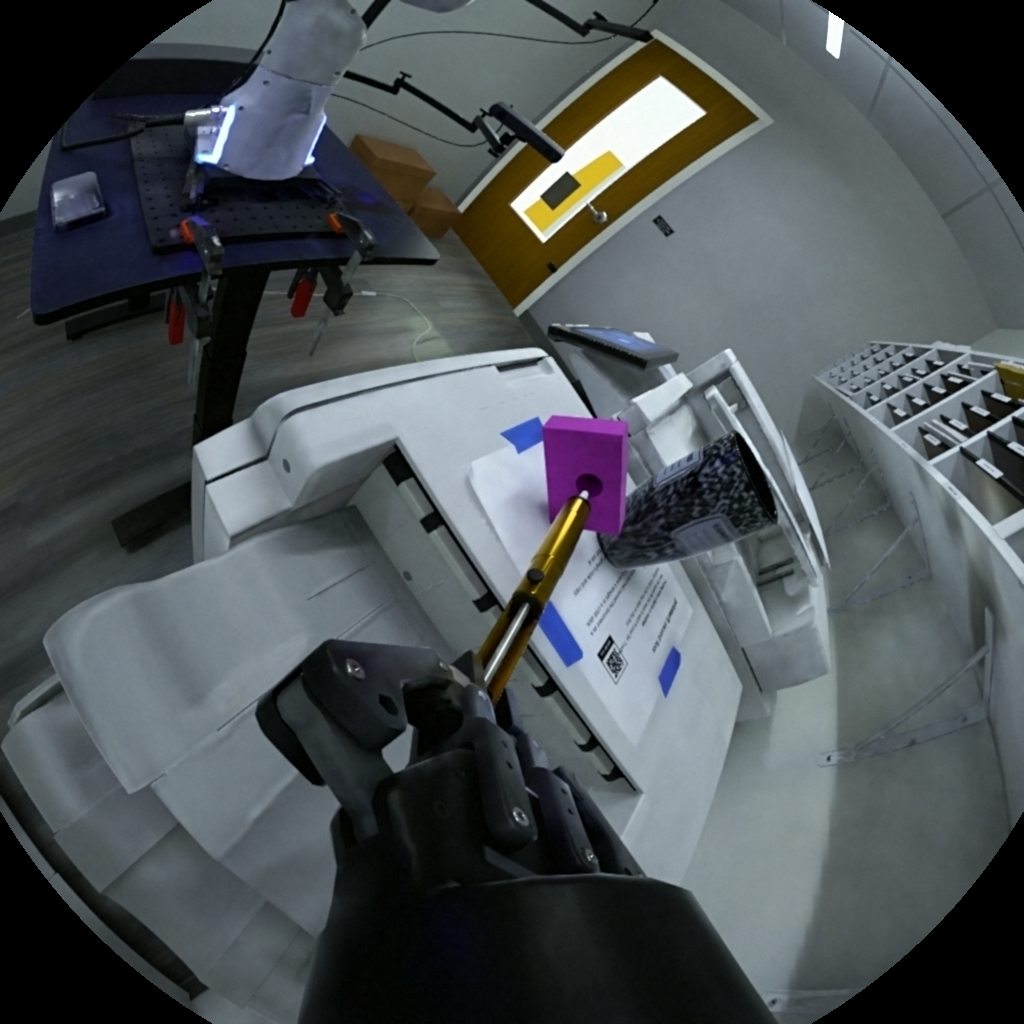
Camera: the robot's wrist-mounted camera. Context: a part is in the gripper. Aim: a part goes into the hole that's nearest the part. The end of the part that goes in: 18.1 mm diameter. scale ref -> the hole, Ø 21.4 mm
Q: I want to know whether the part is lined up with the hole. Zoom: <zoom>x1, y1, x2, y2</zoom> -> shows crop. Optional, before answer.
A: <zoom>550, 450, 650, 550</zoom>
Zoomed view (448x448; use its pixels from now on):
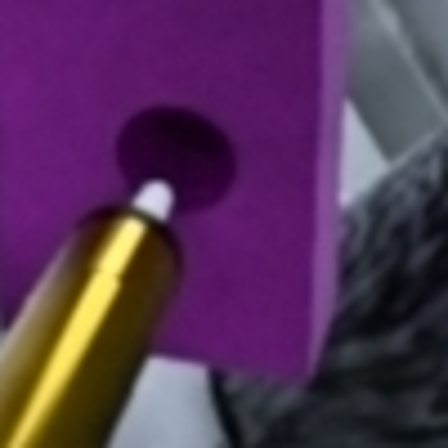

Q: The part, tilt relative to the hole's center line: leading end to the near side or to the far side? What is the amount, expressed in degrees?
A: far side, 6°
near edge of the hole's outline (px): (198, 113)
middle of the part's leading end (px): (157, 196)
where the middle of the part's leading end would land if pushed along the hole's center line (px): (175, 160)
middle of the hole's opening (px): (175, 160)
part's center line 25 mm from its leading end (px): (119, 271)
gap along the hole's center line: 11.3 mm
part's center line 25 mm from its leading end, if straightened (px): (113, 283)
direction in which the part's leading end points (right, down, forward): [0.38, -0.49, 0.78]
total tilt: 6°
